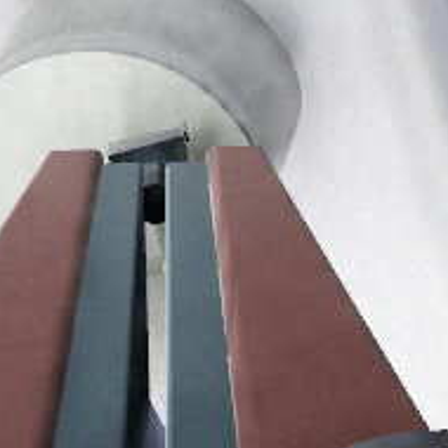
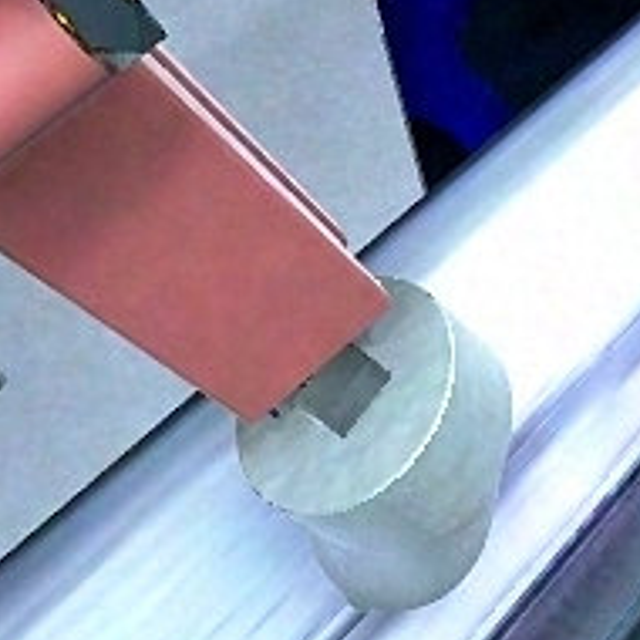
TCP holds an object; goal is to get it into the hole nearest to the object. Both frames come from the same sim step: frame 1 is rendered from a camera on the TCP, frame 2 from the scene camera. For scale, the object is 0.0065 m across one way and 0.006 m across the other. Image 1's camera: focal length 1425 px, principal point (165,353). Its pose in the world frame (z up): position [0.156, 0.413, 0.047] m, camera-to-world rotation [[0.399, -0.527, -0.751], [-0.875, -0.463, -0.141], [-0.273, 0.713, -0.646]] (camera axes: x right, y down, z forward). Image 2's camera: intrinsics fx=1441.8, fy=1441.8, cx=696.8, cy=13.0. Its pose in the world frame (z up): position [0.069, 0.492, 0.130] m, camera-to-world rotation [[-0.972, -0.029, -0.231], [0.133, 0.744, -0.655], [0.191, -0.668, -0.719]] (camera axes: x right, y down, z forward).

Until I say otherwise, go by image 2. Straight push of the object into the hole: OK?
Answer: No. Tilt the object's rear end 6° down in the image, pivoting on its leading end. Move the object 4.4 mm up in the image and 7.0 mm towards the camera. Then push it straight in.
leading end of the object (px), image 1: (156,162)
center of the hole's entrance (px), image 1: (93,232)
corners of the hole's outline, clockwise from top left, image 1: (19,192), (137,162), (166,272), (50,301)
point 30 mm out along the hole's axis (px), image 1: (64,345)
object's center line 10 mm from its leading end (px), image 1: (155,201)
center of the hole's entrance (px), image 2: (342,388)
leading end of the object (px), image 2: (276,389)
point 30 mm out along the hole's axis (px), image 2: (189,278)
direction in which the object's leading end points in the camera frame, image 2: [0.29, 0.65, 0.70]
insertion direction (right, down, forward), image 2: [0.36, 0.58, 0.73]
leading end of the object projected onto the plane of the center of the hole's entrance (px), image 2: (285,395)
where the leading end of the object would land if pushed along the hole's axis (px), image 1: (156,158)
